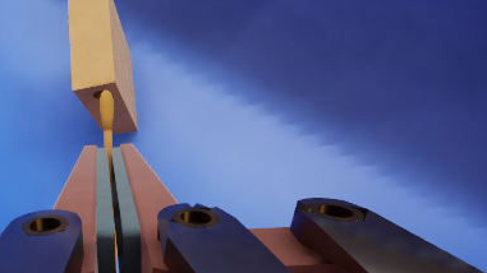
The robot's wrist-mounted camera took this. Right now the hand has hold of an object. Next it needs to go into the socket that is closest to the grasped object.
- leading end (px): (106, 90)
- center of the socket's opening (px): (101, 94)
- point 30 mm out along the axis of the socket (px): (107, 174)
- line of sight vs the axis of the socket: 61 degrees
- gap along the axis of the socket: 3.2 mm
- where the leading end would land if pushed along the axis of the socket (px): (105, 81)
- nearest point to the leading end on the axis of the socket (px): (102, 103)
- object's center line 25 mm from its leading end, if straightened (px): (111, 161)

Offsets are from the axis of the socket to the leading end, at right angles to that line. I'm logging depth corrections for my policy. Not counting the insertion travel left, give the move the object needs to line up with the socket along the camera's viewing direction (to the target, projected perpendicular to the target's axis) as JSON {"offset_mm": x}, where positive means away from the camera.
{"offset_mm": 8.6}

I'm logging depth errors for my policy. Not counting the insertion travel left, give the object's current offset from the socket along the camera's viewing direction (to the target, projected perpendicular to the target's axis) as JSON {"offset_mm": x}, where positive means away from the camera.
{"offset_mm": -8.6}

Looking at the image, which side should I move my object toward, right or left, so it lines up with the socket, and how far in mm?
Left, 1.7 mm

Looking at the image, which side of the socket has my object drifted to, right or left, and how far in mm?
Right, 1.7 mm

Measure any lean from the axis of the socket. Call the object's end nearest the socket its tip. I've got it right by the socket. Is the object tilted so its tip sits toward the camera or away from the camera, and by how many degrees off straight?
Tip toward the camera, 15°

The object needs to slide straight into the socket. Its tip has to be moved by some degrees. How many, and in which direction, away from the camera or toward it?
15 degrees, away from the camera.

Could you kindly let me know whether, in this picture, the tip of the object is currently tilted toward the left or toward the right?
The tip is tilted toward the right.
